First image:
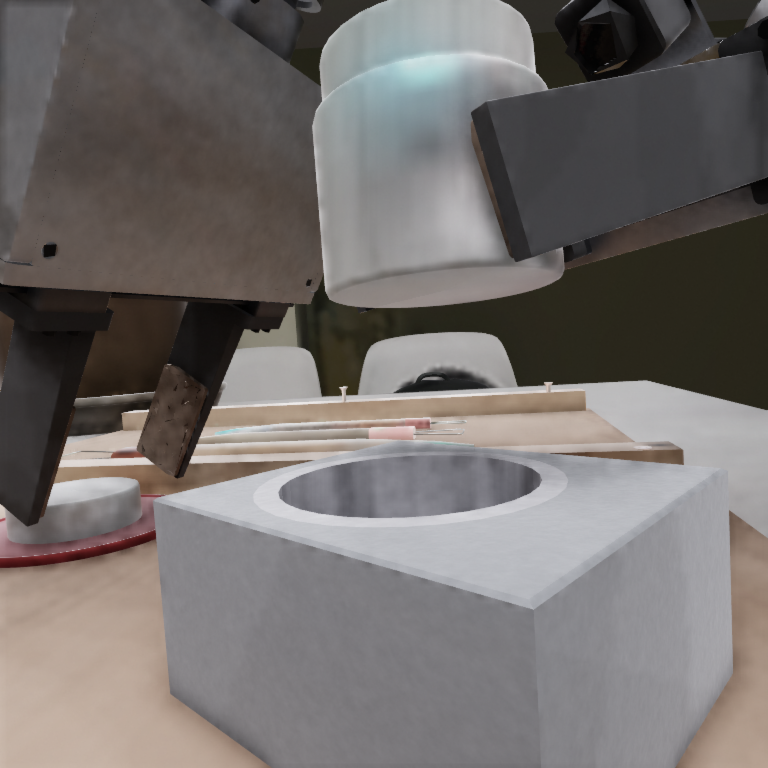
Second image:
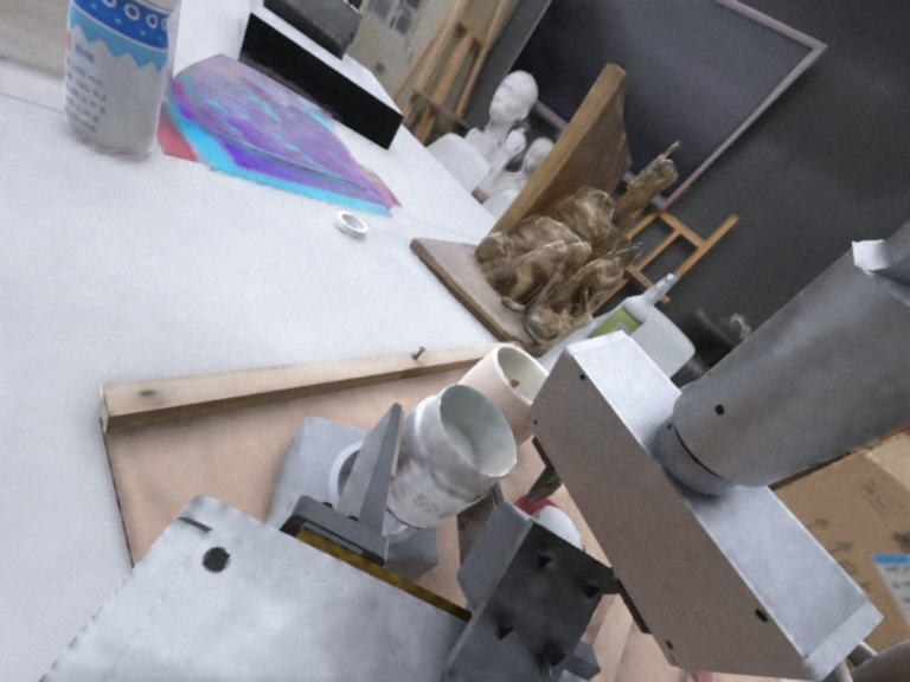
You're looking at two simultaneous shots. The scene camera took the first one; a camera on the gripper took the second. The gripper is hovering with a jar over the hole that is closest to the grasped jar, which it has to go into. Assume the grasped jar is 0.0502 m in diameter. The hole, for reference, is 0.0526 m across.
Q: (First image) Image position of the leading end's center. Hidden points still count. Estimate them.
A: (443, 291)
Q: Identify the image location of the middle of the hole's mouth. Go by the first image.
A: (408, 480)
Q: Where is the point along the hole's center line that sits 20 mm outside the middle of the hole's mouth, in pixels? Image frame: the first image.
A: (402, 382)
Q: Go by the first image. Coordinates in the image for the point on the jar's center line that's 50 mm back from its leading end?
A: (424, 60)
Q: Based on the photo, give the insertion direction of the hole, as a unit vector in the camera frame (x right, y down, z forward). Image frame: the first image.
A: [0.06, 1.00, 0.07]
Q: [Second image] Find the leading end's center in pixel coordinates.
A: (414, 476)
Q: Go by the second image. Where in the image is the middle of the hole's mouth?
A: (381, 487)
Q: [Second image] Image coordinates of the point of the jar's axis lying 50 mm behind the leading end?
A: (478, 427)
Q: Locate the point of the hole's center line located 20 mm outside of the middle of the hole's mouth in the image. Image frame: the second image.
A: (397, 470)
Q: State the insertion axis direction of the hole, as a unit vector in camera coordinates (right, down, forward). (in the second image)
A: [-0.57, 0.67, 0.49]
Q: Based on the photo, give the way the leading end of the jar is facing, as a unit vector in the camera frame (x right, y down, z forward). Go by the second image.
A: [-0.62, 0.61, 0.49]
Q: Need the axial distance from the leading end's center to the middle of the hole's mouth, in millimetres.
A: 38.6 mm
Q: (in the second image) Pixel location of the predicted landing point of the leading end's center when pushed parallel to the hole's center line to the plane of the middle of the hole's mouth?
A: (378, 510)
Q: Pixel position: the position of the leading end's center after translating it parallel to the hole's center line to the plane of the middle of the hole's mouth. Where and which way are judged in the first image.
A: (453, 468)
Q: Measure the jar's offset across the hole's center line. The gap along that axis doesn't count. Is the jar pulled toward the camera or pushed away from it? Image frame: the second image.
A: pulled
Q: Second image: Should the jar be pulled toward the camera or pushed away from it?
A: pushed
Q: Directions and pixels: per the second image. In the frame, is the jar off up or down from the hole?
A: down
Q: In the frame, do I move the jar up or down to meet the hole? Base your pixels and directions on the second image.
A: up
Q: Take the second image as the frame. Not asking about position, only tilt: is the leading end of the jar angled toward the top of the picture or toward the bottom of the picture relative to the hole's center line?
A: up
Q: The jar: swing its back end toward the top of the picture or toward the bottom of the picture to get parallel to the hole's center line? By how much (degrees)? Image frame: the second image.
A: up, 4 degrees
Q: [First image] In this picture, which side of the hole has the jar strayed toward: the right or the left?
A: It has strayed toward the right.
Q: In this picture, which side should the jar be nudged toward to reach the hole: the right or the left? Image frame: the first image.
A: It should be nudged toward the left.
